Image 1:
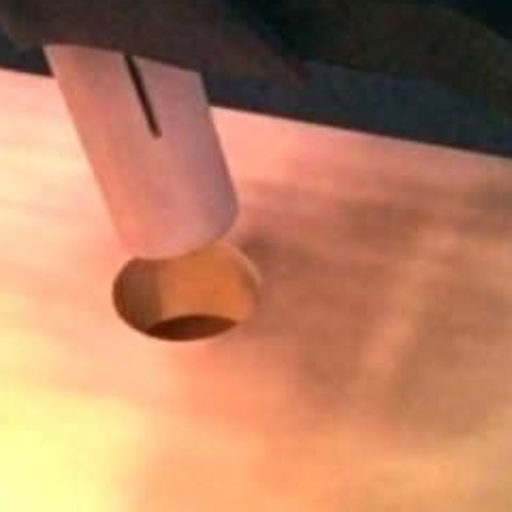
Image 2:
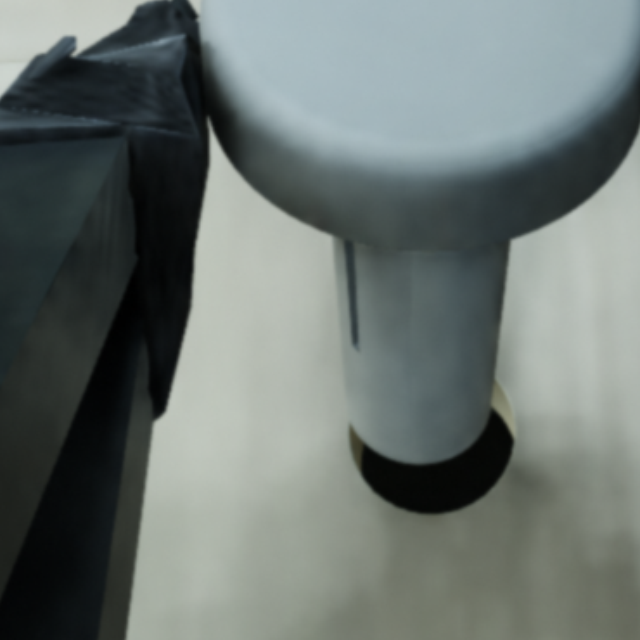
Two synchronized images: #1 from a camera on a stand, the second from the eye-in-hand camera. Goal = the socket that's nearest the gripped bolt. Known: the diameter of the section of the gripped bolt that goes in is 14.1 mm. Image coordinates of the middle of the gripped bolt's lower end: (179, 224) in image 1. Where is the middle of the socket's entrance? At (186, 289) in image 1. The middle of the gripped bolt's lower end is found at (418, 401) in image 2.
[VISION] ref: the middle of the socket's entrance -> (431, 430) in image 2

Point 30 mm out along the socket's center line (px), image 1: (164, 85)
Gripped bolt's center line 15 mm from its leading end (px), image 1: (140, 112)
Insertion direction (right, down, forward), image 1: [0.10, 0.72, 0.68]
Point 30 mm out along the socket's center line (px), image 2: (407, 326)
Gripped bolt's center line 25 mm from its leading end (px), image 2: (421, 240)
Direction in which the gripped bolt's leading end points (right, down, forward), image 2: [0.02, 0.71, 0.71]
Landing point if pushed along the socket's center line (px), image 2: (425, 433)
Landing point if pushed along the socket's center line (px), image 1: (187, 293)
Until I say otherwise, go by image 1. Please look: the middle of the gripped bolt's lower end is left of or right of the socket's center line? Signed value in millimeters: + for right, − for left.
0.1
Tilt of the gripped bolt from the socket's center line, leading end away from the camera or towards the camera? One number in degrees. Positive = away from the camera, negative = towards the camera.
-11
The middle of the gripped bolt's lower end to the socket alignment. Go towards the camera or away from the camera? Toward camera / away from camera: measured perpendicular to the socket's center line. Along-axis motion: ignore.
Away
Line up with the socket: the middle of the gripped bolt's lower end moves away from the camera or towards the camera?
Away
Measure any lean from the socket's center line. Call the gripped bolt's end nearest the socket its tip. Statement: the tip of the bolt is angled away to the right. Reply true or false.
true
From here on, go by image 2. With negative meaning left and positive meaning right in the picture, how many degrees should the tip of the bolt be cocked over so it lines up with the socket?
8°
